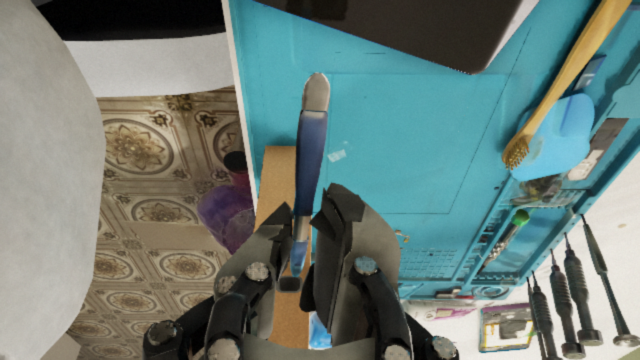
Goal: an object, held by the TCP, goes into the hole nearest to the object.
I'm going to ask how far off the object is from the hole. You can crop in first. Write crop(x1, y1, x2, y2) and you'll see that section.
crop(250, 230, 350, 330)
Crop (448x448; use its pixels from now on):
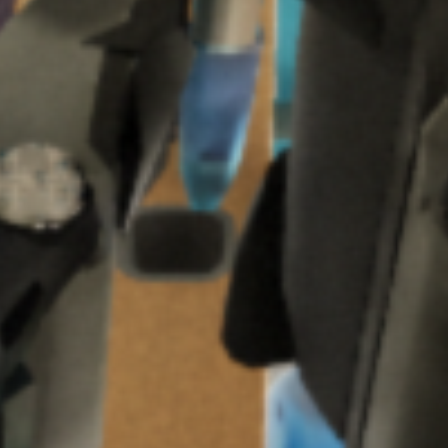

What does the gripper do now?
Tilt the object's back end 3° left and 7° away from the camera, pivoting on its leading end. Move the object 3.9 mm left. Then guide it straight in.
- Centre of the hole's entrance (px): [176, 242]
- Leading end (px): [204, 205]
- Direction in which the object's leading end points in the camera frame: [-0.09, 0.57, 0.82]
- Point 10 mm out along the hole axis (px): [173, 205]
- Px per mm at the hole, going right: 7.7
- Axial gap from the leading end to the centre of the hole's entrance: 7.3 mm
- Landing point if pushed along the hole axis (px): [205, 232]
